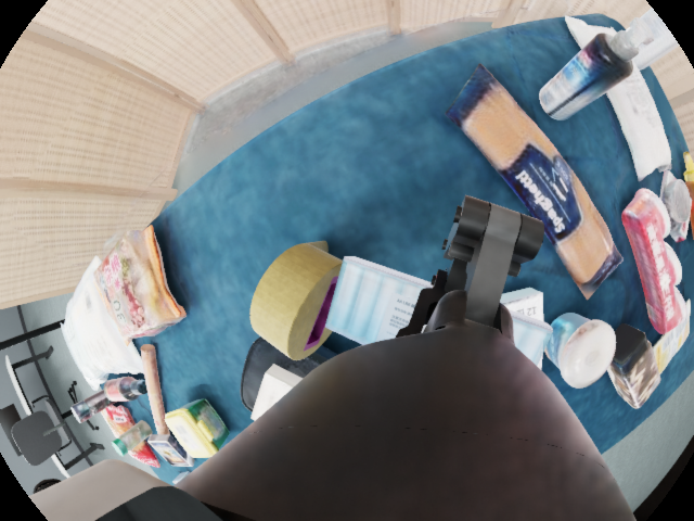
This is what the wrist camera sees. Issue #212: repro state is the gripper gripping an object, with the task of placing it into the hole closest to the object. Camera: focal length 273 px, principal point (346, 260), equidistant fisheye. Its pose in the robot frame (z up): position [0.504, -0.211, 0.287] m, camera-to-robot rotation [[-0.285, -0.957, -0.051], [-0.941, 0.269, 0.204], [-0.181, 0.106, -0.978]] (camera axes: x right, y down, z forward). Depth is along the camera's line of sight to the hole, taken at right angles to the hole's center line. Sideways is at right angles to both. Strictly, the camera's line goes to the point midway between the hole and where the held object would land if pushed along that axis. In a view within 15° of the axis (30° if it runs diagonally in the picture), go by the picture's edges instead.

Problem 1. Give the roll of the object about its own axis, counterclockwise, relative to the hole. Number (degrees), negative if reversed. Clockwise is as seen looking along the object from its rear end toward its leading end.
2
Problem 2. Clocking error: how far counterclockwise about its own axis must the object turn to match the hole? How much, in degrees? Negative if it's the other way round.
-2
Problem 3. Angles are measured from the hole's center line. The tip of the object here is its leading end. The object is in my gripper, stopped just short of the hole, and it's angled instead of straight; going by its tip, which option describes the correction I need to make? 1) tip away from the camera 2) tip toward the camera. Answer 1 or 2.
2
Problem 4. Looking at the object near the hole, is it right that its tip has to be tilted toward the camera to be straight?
Yes
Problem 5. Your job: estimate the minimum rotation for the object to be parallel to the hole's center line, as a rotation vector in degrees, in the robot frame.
[1, -3, -7]
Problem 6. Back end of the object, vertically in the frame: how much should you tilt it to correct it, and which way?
6°, down
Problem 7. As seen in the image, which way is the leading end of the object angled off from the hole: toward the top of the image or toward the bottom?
bottom
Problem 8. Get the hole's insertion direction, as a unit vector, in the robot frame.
[0.61, 0.75, -0.25]
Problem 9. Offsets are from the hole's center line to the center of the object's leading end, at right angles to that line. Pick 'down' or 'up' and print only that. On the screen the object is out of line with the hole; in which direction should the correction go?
down
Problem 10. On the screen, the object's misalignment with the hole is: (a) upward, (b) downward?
(a) upward
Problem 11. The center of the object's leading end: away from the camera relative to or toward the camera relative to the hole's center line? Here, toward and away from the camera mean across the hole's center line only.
toward
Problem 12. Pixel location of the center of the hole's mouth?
(324, 313)
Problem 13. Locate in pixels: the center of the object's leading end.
(338, 291)
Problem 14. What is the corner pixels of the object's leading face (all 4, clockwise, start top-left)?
(342, 255), (352, 255), (333, 322), (323, 326)
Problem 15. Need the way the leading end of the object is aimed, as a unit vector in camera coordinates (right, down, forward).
[-0.85, -0.30, 0.42]
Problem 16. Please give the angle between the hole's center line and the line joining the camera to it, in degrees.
70°
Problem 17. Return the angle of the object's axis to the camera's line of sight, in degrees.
65°
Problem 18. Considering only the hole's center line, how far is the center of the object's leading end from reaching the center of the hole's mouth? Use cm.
1.26 cm
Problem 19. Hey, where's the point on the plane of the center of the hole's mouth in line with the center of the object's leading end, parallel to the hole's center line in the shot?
(324, 283)
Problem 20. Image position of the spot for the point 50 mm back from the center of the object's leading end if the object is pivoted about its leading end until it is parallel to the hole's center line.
(399, 324)
